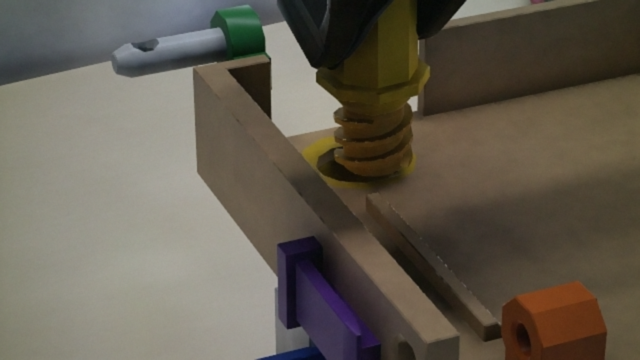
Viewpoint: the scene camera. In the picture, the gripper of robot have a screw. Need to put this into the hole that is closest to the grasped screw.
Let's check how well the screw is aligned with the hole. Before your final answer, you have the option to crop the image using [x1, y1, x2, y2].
[190, 0, 500, 310]
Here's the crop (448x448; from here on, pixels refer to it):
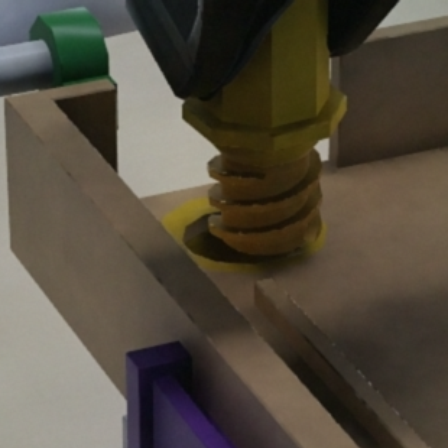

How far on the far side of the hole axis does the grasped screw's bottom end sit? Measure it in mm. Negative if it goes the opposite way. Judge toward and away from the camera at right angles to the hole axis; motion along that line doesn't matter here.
-5

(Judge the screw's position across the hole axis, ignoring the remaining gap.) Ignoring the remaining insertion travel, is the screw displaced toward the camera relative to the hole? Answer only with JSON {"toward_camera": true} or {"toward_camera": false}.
{"toward_camera": true}

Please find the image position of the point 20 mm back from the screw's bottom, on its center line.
(264, 123)

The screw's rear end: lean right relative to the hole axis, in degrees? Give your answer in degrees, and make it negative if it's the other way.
-1

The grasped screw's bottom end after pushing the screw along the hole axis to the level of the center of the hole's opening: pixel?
(264, 247)

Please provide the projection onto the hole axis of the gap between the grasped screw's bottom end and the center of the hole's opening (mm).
2

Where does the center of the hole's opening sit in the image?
(242, 231)

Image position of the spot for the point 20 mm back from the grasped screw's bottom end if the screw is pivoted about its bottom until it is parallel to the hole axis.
(265, 123)

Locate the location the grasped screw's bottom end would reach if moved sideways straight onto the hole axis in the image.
(242, 219)

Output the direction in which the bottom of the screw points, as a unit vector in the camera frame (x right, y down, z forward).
[0.02, 0.88, 0.48]

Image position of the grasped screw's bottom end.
(264, 235)

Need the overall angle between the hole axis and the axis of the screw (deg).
1
